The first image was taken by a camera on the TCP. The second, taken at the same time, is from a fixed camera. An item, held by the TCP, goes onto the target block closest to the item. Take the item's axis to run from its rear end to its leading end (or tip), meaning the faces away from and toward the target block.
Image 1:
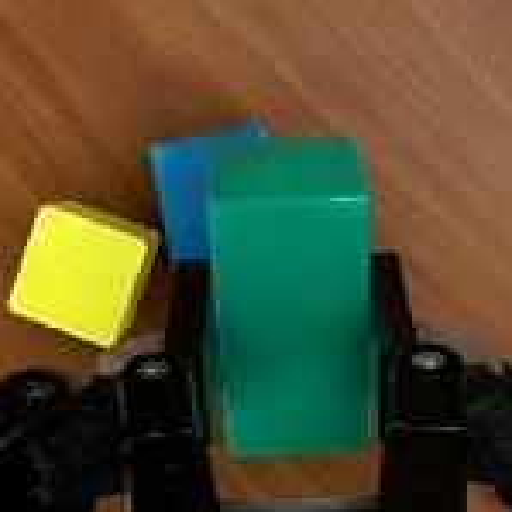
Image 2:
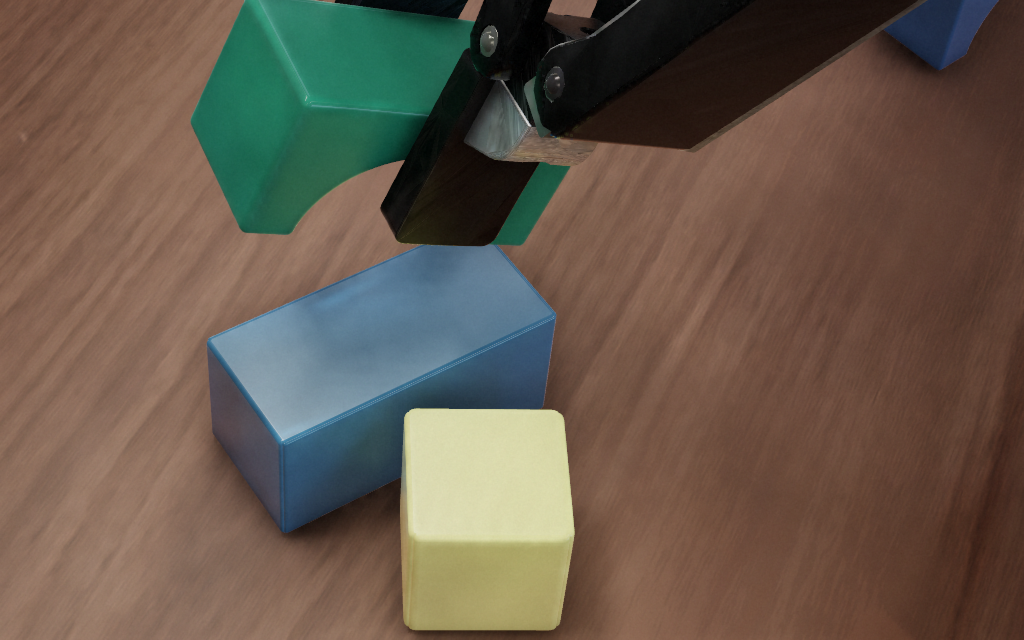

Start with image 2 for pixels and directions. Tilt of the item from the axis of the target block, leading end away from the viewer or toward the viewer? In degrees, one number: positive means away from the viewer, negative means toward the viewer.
-9

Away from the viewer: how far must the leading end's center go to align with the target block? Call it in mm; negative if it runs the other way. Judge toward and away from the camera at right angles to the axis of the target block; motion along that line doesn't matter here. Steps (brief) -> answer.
Leading end at (359, 187), target block at (383, 326)
Gap along the axis ≈ 23.6 mm
Pushed straight on, it lands at (357, 273)
Its miss has a component of 51.9 px away from the viewer
Scale that way ≈ 4.05 px/mm
Offset = 51.9 / 4.05 = 12.8 mm
Answer: -12.8

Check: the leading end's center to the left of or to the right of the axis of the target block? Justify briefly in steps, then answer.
Leading end at (359, 187), target block at (383, 326)
Gap along the axis ≈ 23.6 mm
Pushed straight on, it lands at (357, 273)
Its miss has a component of 28.1 px to the left
Scale that way ≈ 5.35 px/mm
Offset = 28.1 / 5.35 = 5.3 mm
Answer: left

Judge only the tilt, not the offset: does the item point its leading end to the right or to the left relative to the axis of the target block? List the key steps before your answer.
Leading end at (359, 187)
20 mm back along its center line: (404, 103)
If it were straight, that would be at (361, 107)
The difference has a component of 43.3 px to the right
At about 5.77 px/mm, that's 43.3 / 5.77 = 7.5 mm
Its rear end leans asin(7.5 / 20) = 22° that way, so its leading end points to the left
Answer: left

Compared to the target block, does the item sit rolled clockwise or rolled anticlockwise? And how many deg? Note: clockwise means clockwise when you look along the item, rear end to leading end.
clockwise, 10°

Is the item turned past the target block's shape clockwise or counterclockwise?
clockwise
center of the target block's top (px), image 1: (230, 254)
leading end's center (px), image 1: (289, 263)
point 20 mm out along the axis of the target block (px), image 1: (225, 263)
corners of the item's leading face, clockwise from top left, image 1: (213, 137), (355, 132), (356, 370), (230, 375)
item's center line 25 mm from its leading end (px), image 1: (291, 326)
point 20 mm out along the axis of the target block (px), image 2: (386, 254)
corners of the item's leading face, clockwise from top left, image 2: (185, 121), (463, 144), (524, 249), (239, 236)
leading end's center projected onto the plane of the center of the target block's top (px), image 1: (288, 253)
